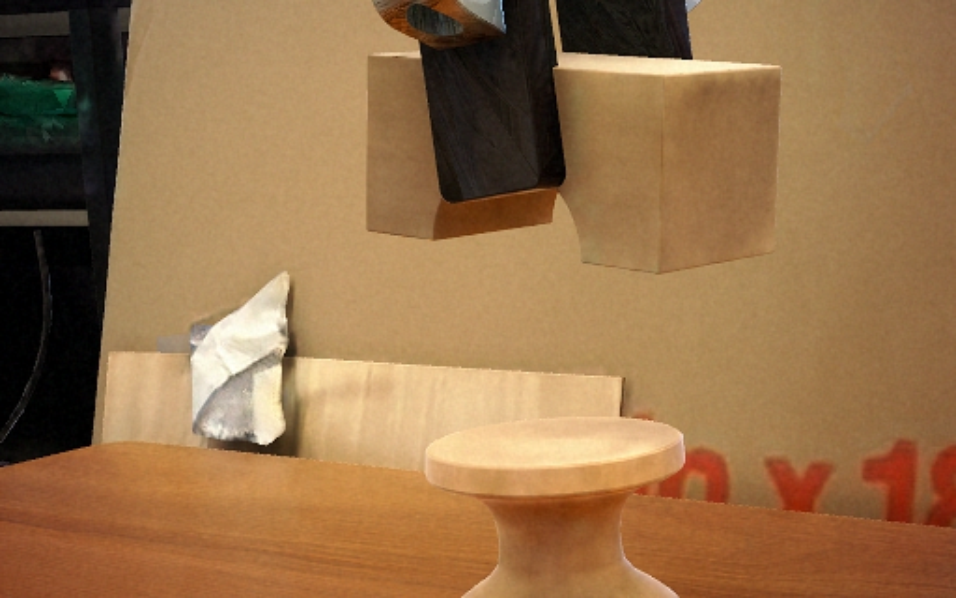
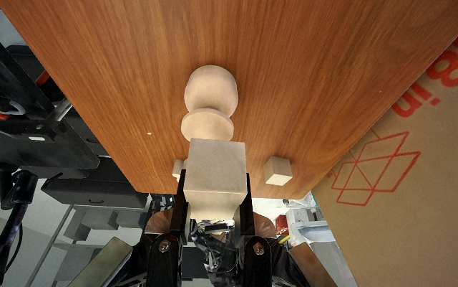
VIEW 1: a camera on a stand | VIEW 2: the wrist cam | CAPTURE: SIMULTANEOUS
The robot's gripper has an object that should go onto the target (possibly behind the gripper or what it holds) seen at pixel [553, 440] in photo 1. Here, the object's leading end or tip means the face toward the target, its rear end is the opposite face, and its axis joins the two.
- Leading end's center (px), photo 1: (564, 242)
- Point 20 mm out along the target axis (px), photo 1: (545, 313)
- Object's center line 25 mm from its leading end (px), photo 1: (567, 83)
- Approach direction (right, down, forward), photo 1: [0.07, 0.99, 0.12]
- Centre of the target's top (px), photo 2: (207, 132)
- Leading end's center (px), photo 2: (215, 165)
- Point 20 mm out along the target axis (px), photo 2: (204, 153)
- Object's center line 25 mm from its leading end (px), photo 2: (212, 202)
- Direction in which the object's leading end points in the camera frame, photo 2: [0.02, -0.84, 0.55]
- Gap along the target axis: 30 mm
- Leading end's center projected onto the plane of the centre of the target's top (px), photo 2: (217, 131)
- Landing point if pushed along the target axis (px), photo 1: (576, 430)
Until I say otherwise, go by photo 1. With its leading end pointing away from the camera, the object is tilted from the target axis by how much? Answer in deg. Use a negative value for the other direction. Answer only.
+3
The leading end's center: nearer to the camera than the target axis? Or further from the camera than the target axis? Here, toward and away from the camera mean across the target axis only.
Further
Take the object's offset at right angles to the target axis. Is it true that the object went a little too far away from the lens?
Yes
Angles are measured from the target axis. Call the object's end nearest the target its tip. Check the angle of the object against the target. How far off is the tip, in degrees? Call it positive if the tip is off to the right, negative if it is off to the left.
-4°
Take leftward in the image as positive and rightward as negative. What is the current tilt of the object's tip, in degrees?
4°
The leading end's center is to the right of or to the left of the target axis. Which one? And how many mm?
Right, 4 mm
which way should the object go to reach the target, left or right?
left
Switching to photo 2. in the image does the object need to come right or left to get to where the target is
left
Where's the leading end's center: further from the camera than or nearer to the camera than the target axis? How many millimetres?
Nearer, 2 mm
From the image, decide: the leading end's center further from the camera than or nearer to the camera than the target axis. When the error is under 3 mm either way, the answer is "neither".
neither
